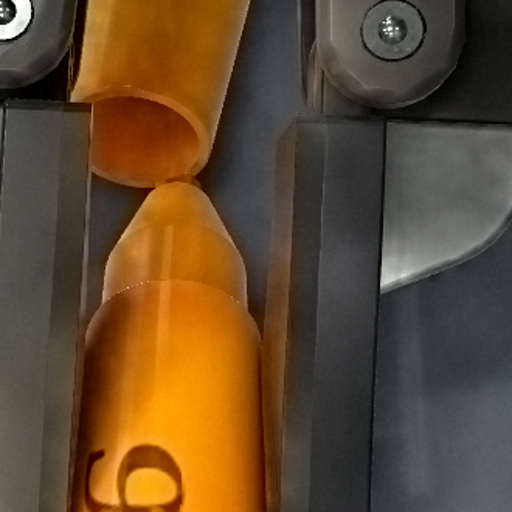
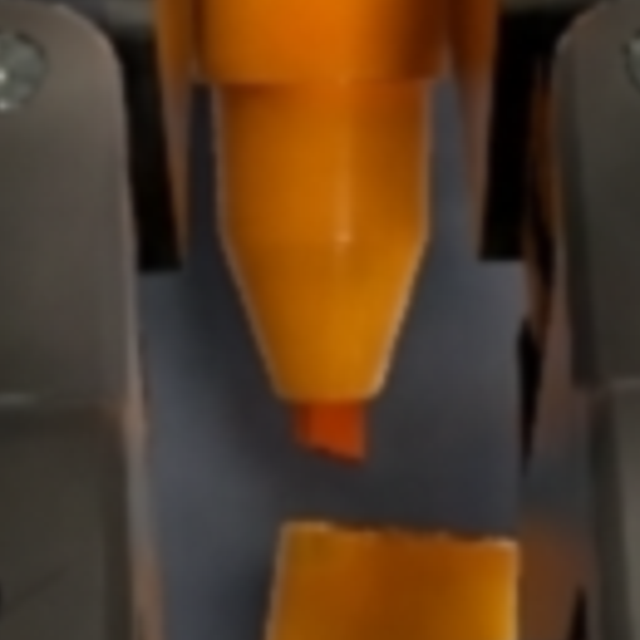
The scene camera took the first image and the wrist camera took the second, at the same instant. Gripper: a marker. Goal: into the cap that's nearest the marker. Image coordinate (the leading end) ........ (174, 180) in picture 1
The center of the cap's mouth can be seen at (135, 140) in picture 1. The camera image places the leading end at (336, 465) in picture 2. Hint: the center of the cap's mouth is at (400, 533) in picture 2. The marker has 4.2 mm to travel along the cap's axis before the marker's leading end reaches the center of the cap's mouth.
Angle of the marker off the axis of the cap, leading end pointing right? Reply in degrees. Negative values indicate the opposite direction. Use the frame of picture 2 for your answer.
6
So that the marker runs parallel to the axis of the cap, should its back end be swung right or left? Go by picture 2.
Right
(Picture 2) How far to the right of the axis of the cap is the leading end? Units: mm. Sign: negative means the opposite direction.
-4.8
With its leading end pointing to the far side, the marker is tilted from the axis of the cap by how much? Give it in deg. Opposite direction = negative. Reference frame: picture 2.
13
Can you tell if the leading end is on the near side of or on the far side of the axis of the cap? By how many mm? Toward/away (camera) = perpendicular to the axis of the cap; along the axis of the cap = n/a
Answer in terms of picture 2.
Far side, 0.5 mm
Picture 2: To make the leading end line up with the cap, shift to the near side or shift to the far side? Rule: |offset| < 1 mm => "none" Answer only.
none
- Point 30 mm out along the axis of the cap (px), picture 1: (85, 369)
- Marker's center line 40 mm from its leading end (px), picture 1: (164, 450)
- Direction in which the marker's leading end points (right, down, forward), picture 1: [0.10, -0.63, 0.77]
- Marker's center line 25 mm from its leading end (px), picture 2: (328, 96)
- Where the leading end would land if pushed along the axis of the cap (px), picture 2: (330, 526)
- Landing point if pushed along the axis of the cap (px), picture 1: (180, 150)
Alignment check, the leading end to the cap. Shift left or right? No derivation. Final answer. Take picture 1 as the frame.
Left
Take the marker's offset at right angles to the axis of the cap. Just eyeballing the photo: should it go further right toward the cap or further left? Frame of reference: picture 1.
It should go further left.
